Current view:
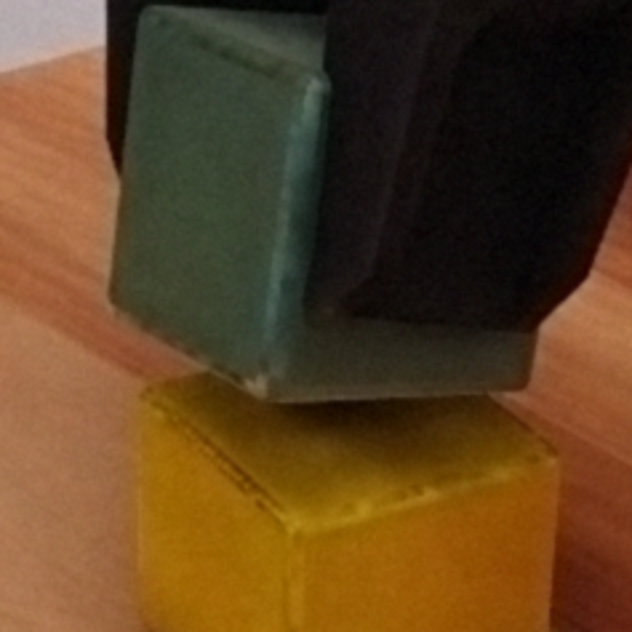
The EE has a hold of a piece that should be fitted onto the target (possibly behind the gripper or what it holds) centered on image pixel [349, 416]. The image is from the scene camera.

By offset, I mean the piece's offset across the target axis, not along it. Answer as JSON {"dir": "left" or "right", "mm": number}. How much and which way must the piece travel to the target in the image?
{"dir": "right", "mm": 3.1}
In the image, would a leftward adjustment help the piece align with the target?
No
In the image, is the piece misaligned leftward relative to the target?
Yes
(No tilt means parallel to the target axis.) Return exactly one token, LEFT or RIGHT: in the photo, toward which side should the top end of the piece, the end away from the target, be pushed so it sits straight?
LEFT
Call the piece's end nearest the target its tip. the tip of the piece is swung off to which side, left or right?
left
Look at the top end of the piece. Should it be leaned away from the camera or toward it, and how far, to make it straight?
Toward the camera, 13 degrees
